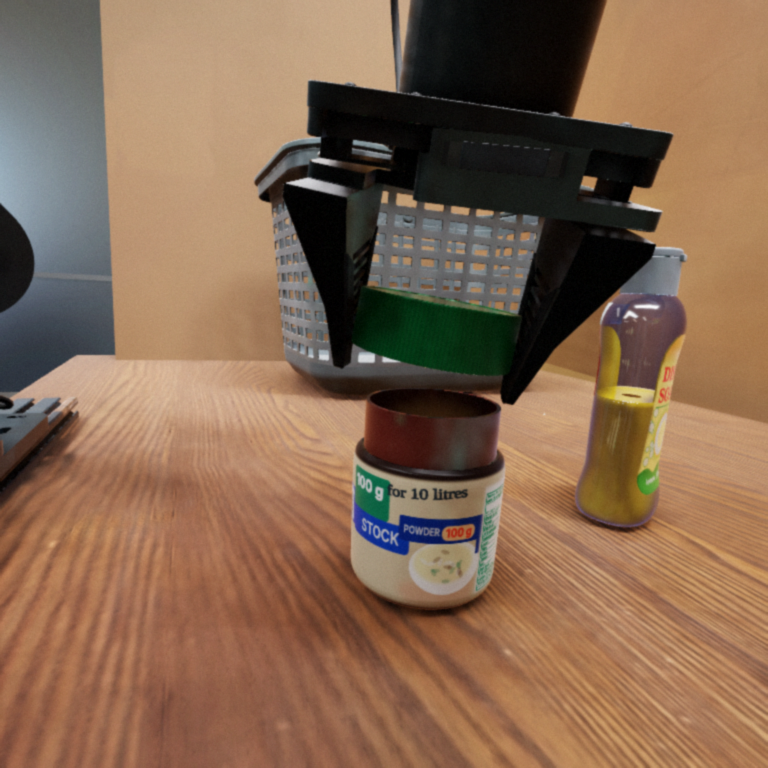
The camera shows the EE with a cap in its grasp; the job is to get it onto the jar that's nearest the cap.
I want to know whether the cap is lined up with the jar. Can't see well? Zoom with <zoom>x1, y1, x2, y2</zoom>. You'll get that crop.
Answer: <zoom>320, 220, 580, 480</zoom>
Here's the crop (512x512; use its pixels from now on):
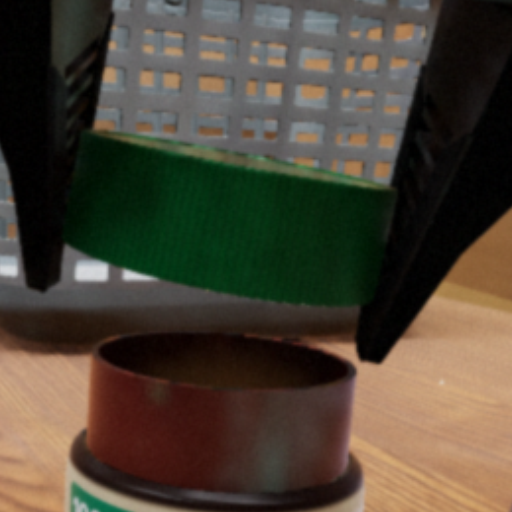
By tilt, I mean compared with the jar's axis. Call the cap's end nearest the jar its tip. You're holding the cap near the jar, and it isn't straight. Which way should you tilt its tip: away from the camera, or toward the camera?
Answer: toward
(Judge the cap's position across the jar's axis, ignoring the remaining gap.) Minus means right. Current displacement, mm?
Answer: 2.7 mm
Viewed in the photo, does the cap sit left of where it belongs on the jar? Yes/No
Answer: Yes
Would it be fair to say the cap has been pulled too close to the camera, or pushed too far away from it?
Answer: pulled
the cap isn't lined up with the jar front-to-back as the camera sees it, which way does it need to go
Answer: back, away from the camera
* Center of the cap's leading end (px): [216, 263]
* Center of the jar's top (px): [221, 357]
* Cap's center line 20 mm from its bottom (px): [235, 171]
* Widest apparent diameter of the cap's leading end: 318 px
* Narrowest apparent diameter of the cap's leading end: 49 px
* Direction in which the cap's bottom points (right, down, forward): [-0.18, 0.96, 0.23]
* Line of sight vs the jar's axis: 78°
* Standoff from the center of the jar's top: 21.3 mm
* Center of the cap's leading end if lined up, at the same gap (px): [228, 262]
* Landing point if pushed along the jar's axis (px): [209, 359]
